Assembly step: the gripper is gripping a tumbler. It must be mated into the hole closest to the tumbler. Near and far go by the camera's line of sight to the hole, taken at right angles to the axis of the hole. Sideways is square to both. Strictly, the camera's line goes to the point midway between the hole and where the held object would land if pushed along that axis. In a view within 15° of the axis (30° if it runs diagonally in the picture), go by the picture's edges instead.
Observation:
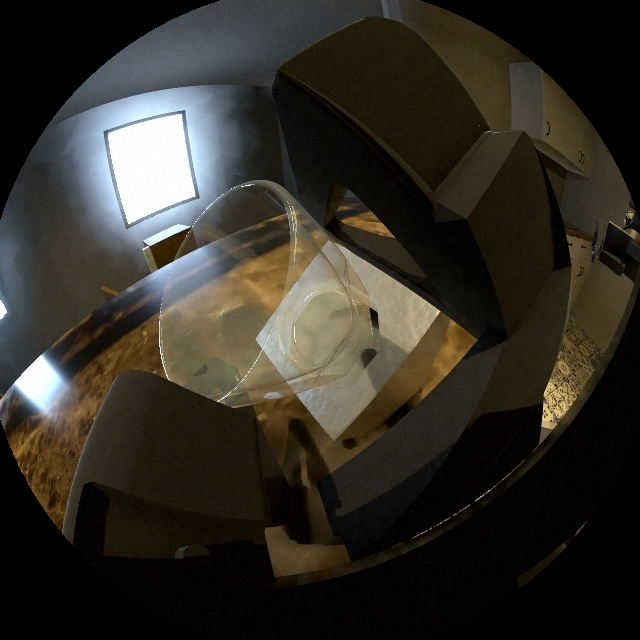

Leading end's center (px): (325, 326)
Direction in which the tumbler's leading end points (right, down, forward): [0.51, 0.19, 0.84]
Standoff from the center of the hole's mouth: 16.4 mm
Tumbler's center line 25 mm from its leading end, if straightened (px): (299, 311)
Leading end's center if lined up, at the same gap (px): (316, 328)
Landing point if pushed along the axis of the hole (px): (338, 334)
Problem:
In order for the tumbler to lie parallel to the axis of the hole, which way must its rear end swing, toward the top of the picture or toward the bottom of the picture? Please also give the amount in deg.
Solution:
Up, 6°
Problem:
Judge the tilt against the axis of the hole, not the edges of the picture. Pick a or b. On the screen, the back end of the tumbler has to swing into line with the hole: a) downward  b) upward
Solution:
b
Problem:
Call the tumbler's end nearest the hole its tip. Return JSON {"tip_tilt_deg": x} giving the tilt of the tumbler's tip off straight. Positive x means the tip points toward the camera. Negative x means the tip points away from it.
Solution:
{"tip_tilt_deg": -7}
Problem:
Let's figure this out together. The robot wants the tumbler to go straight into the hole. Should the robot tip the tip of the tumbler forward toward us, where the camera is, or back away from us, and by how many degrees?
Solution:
Forward toward us, 7 degrees.
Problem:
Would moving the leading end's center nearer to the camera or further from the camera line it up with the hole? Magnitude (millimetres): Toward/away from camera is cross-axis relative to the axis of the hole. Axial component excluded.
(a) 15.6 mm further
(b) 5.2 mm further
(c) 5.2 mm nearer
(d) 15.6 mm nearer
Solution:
b
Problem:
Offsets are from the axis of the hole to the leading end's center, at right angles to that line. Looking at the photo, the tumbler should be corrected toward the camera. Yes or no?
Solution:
No
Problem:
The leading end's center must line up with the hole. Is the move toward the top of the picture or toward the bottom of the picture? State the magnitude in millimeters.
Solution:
Down, 3.7 mm
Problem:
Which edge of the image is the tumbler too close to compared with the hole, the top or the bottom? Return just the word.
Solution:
top
